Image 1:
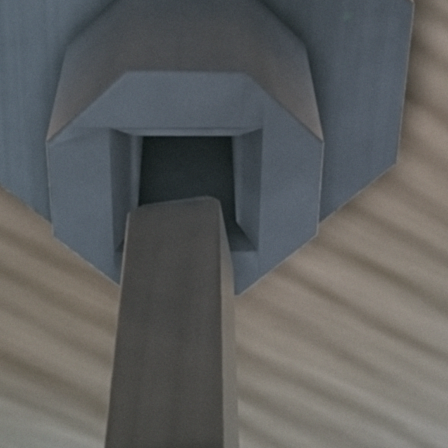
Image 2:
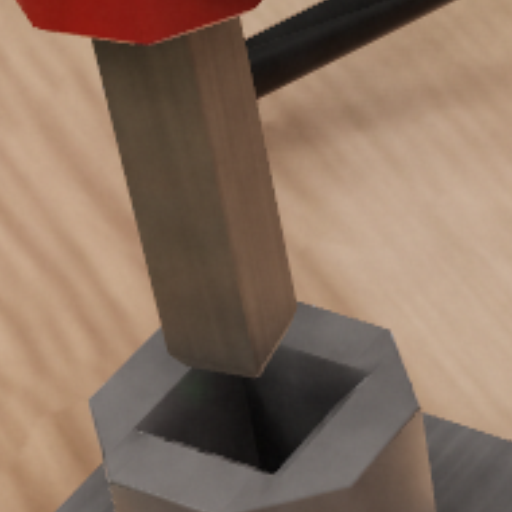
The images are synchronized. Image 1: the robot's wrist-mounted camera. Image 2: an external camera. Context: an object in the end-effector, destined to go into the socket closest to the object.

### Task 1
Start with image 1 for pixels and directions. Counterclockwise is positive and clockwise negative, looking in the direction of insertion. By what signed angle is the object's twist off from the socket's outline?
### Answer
+10°
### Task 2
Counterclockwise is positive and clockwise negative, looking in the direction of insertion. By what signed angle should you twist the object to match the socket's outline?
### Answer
-10°
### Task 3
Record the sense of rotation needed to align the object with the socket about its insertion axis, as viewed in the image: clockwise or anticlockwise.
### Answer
clockwise
